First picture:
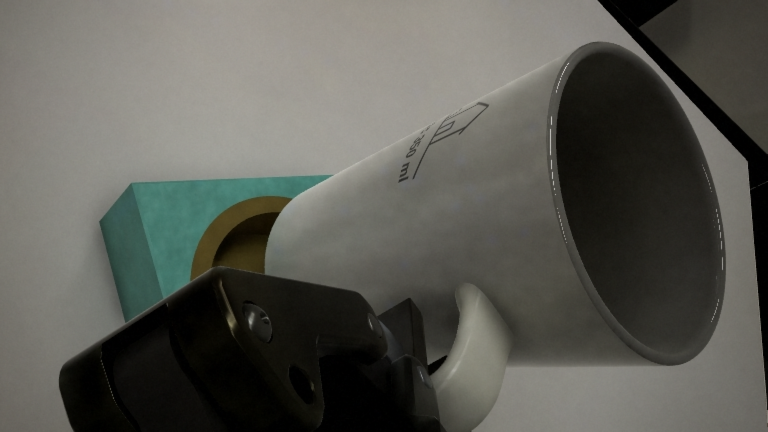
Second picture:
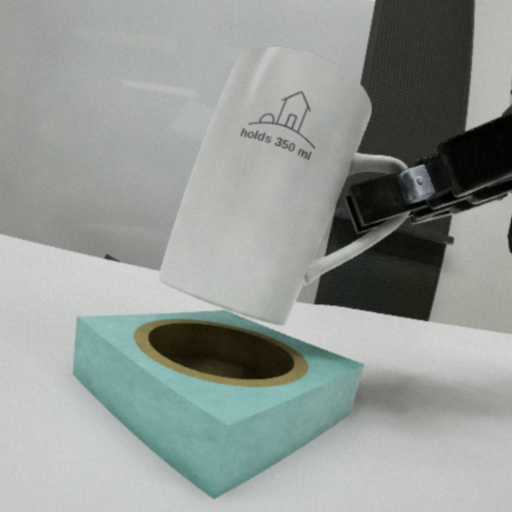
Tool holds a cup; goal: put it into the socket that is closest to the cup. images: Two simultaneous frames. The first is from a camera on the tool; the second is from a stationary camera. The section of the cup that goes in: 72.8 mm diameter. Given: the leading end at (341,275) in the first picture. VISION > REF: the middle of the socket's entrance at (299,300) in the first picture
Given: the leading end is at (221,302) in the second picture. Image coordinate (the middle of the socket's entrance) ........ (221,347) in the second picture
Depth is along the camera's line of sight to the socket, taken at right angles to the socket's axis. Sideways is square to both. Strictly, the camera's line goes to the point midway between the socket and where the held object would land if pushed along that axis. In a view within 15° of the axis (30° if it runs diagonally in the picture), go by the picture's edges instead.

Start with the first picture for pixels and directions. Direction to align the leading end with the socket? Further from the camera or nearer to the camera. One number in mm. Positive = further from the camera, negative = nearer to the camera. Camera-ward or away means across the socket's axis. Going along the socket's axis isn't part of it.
-5.3

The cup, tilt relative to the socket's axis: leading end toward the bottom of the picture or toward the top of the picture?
up

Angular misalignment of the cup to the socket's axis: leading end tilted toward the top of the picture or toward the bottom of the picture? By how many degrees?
up, 11.6 deg

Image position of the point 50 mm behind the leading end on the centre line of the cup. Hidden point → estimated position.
(434,251)

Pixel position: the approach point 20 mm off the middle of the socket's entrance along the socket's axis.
(327,282)

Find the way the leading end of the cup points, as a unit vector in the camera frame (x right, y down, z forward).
[-0.66, 0.22, 0.72]

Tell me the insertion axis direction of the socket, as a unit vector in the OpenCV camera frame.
[-0.61, 0.42, 0.67]

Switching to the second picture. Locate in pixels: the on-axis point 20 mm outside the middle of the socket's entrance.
(228,311)

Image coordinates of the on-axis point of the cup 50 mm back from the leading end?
(254,212)

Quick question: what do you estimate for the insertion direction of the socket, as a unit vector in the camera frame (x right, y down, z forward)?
[-0.21, 0.98, 0.06]

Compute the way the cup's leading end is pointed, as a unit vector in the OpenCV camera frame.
[-0.33, 0.94, -0.11]

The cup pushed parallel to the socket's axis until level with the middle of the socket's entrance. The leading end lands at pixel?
(213,344)

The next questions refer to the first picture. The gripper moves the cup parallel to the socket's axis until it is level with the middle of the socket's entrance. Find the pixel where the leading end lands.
(309,295)

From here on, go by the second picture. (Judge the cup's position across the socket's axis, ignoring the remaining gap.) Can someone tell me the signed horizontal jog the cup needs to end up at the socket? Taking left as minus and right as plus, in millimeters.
+4.6 mm

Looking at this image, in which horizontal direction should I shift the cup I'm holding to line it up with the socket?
To the right.

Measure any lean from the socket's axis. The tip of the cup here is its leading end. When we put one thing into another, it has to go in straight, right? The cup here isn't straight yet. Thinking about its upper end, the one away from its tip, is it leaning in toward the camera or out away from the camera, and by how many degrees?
Out away from the camera, 9.1 degrees.
